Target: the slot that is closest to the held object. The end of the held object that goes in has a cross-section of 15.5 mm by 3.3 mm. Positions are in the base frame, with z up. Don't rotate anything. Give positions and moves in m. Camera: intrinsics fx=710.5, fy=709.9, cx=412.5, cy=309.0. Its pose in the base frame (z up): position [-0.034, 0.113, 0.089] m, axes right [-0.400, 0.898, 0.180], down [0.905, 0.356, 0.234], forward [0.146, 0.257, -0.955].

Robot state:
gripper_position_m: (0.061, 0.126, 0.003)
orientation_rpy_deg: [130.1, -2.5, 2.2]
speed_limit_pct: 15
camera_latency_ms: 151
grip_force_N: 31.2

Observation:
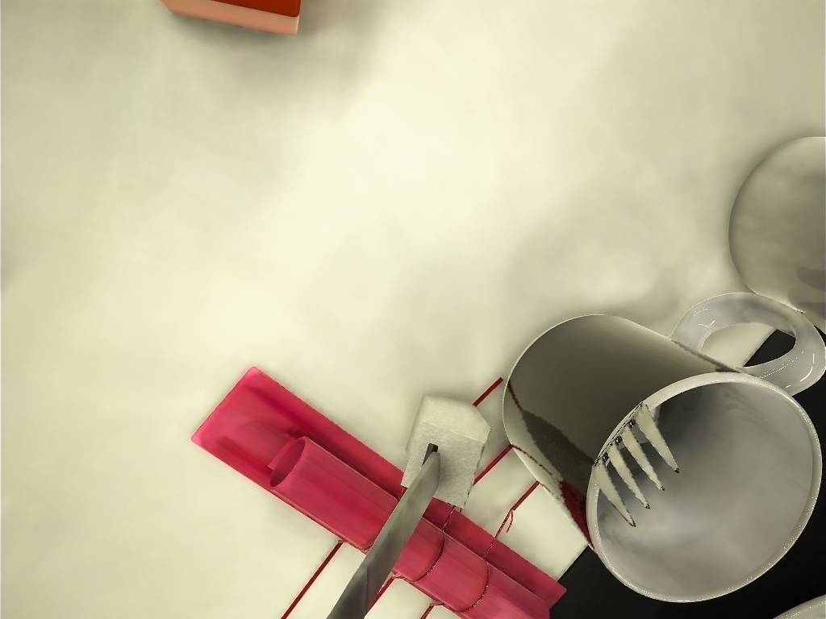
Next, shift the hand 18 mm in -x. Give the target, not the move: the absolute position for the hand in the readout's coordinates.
(0.043, 0.126, 0.003)

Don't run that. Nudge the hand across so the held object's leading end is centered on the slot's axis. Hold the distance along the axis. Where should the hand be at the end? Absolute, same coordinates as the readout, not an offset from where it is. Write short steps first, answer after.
Now at (0.061, 0.126, 0.003)
Move by (0.000, -0.004, -0.002)
x: 0.061 + 0.000 = 0.061
y: 0.126 - 0.004 = 0.122
z: 0.003 - 0.002 = 0.001
=> (0.061, 0.122, 0.001)
